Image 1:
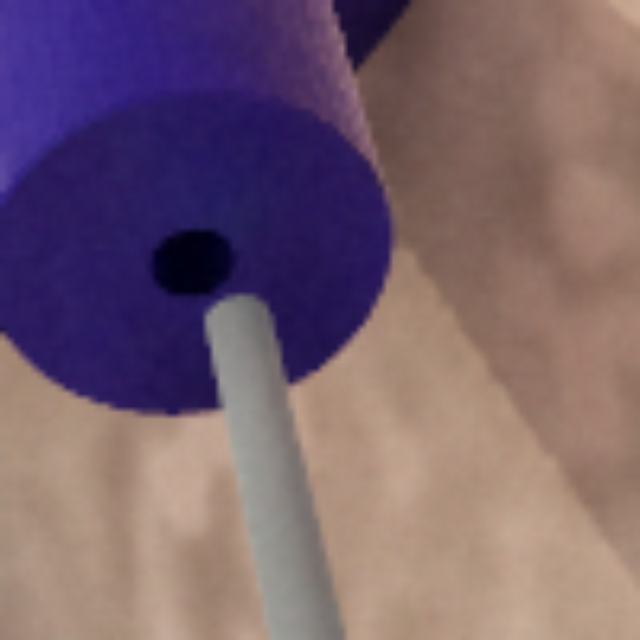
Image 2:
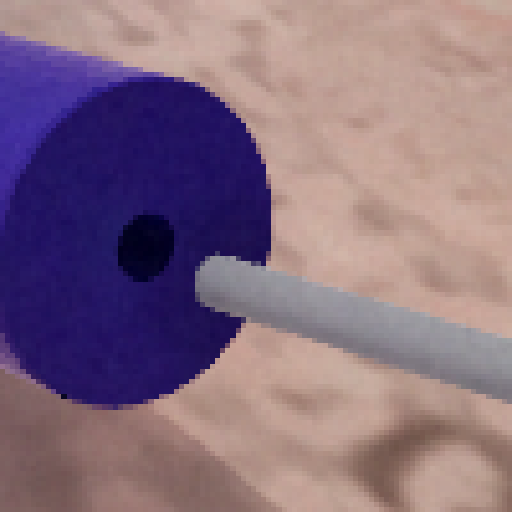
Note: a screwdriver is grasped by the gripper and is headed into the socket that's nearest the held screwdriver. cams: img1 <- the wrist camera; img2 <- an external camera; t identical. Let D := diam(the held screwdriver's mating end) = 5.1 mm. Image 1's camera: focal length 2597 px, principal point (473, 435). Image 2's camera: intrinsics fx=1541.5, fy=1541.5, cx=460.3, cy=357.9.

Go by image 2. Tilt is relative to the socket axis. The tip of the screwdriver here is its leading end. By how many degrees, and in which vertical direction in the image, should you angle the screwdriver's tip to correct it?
3° up

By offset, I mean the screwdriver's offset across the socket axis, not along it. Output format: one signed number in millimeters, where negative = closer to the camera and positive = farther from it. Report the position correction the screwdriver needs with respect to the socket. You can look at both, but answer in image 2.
-3

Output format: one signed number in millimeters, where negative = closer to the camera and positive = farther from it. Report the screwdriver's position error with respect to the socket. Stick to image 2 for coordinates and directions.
3

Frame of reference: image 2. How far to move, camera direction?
3 mm toward the camera.
